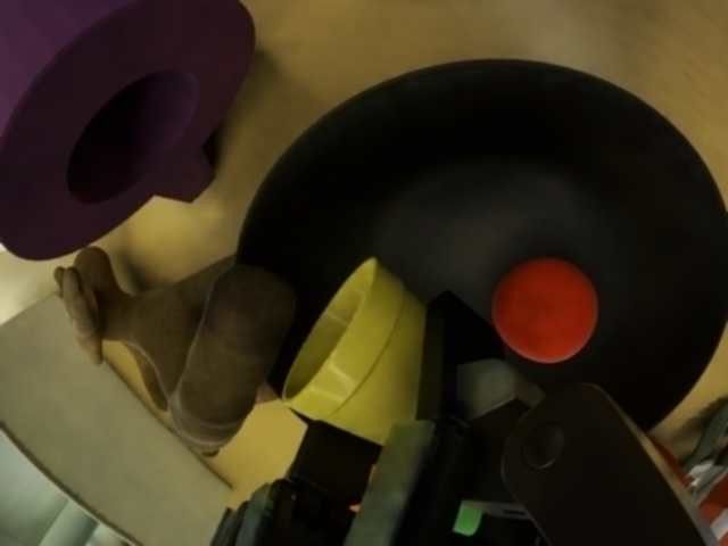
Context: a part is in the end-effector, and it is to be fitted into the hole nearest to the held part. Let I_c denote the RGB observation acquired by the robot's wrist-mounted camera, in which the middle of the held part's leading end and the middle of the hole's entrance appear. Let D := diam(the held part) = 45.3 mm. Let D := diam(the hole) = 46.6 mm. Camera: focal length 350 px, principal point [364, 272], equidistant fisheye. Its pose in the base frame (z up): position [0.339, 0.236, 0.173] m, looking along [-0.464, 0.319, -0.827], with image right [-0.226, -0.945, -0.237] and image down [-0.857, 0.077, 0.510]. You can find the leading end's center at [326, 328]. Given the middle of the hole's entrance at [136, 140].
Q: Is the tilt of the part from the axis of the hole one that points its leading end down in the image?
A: Yes
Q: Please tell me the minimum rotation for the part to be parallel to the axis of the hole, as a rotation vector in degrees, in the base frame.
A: [-2, 3, -10]
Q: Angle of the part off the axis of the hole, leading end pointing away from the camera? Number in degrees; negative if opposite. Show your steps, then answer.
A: Leading end at [326, 328]
20 mm back along its center line: [388, 366]
If it were straight, that would be at [379, 374]
The difference has a component of 2.7 px towards the camera
At about 1.6 px/mm, that's 2.7 / 1.6 = 1.7 mm
Its rear end leans asin(1.7 / 20) = 5° that way, so its leading end points away from the camera
Final answer: 5
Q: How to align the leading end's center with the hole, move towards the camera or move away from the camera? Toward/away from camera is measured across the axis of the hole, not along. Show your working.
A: Leading end at [326, 328], hole at [136, 140]
Gap along the axis ≈ 72.5 mm
Pushed straight in, it lands at [133, 137]
Its miss has a component of 3.9 px towards the camera
Scale that way ≈ 1.69 px/mm
Offset = 3.9 / 1.69 = 2.3 mm
Final answer: Away
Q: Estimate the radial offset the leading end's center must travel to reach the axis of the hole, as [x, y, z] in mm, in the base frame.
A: [-0.8, 1.2, -1.8]
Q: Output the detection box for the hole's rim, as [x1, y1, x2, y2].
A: [66, 69, 198, 203]
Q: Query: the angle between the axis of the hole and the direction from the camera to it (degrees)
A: 61°
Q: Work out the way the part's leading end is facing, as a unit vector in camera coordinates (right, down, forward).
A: [-0.82, -0.55, -0.17]
